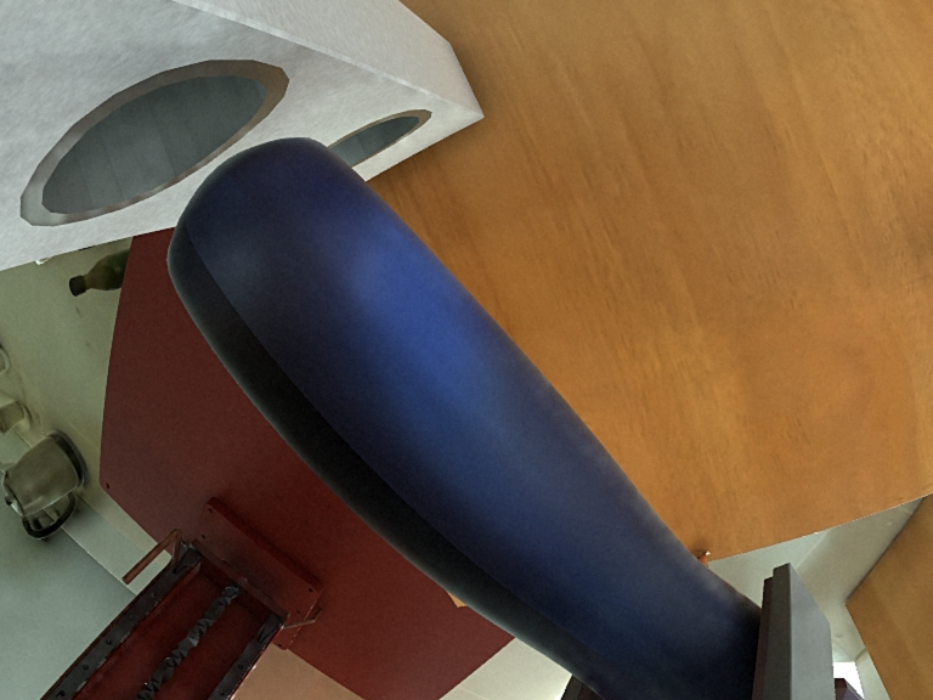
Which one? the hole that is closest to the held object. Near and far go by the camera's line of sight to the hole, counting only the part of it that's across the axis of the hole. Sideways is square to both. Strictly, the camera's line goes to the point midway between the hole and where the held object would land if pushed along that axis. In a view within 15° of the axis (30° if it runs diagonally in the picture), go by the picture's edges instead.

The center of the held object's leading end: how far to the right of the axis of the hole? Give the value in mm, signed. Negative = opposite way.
7.3
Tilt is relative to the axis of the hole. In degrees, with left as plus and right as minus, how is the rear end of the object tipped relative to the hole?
-13°
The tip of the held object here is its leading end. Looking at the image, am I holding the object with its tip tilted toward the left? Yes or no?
Yes
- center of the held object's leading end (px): [222, 180]
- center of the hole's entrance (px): [153, 148]
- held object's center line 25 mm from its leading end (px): [336, 320]
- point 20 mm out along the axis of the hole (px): [209, 280]
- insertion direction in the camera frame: [-0.42, -0.88, -0.24]
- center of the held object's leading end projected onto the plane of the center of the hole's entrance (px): [200, 124]
